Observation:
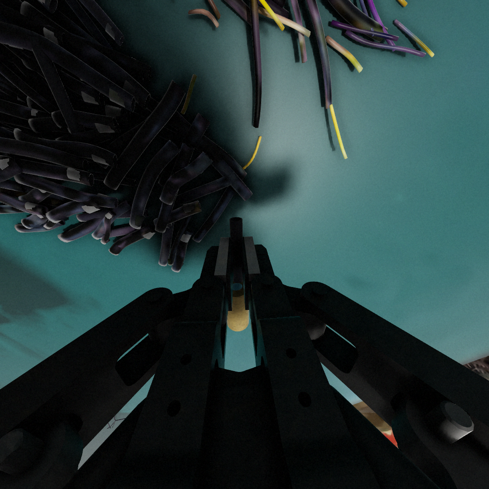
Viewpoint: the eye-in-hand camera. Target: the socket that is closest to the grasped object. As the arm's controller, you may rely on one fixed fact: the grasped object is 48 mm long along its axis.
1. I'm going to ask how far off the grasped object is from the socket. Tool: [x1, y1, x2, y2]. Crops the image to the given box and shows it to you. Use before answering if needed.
[200, 210, 300, 310]
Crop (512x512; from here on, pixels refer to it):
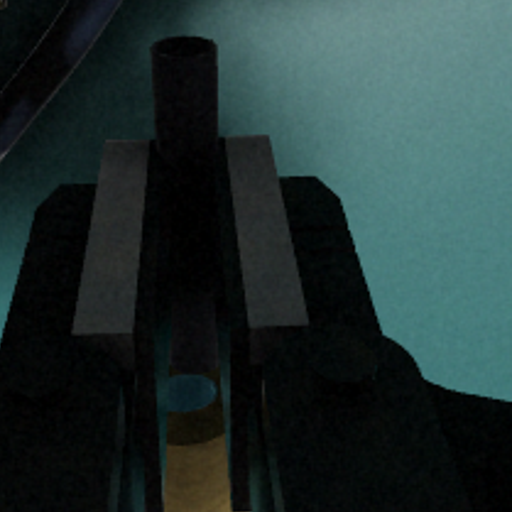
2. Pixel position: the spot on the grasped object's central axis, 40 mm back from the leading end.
(186, 111)
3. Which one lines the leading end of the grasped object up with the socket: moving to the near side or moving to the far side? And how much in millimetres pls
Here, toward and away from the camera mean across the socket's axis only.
far side, 2 mm
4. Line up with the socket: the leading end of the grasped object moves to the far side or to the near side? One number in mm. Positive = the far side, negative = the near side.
+2
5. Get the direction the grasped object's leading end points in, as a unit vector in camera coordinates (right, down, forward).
[0.00, 0.78, 0.62]
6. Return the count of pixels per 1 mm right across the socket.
7.2
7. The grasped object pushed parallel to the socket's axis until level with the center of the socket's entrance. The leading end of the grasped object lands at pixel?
(196, 404)
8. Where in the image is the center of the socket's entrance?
(184, 392)
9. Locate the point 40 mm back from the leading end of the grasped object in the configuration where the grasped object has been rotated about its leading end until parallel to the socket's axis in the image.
(183, 100)
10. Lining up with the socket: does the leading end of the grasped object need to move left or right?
left
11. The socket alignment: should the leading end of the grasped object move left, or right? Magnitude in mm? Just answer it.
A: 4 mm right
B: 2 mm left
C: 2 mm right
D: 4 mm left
B
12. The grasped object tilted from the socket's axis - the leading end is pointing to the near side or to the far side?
far side
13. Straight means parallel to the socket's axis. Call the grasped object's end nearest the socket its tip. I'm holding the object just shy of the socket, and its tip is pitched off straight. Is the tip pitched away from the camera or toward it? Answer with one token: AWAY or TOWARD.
AWAY
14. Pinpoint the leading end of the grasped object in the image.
(194, 361)
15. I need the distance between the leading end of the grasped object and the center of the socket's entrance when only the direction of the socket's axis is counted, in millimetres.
8 mm
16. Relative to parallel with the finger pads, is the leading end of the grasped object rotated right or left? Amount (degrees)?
0°
